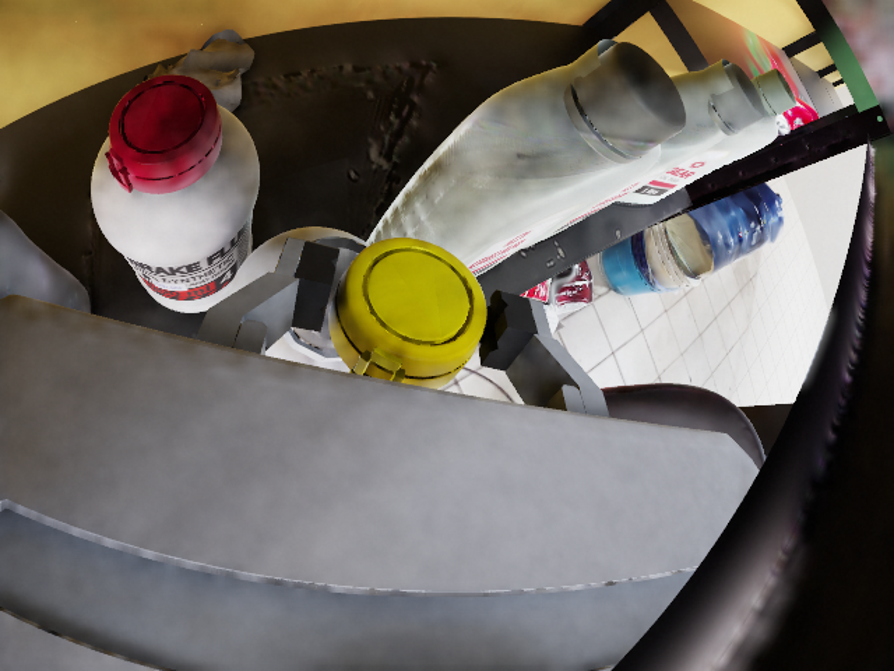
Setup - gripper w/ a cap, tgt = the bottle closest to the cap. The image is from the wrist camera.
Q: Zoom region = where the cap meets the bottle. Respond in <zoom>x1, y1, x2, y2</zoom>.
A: <zoom>210, 180, 540, 510</zoom>
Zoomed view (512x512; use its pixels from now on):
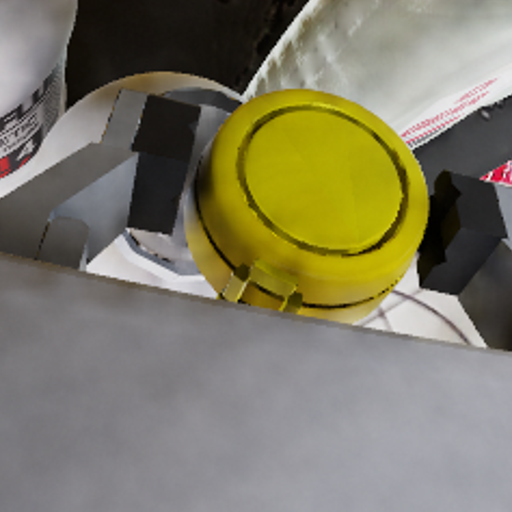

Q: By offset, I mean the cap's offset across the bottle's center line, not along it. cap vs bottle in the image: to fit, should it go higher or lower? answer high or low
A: high

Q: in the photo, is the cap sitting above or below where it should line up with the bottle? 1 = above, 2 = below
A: 2

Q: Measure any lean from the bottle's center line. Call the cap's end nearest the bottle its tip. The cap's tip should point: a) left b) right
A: a

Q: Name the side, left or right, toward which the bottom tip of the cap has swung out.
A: right

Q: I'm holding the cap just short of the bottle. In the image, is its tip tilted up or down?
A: Down
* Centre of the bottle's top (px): [201, 175]
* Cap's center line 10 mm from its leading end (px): [309, 204]
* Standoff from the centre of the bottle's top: 14.3 mm
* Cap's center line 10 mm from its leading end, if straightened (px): [313, 222]
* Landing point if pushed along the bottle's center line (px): [270, 242]
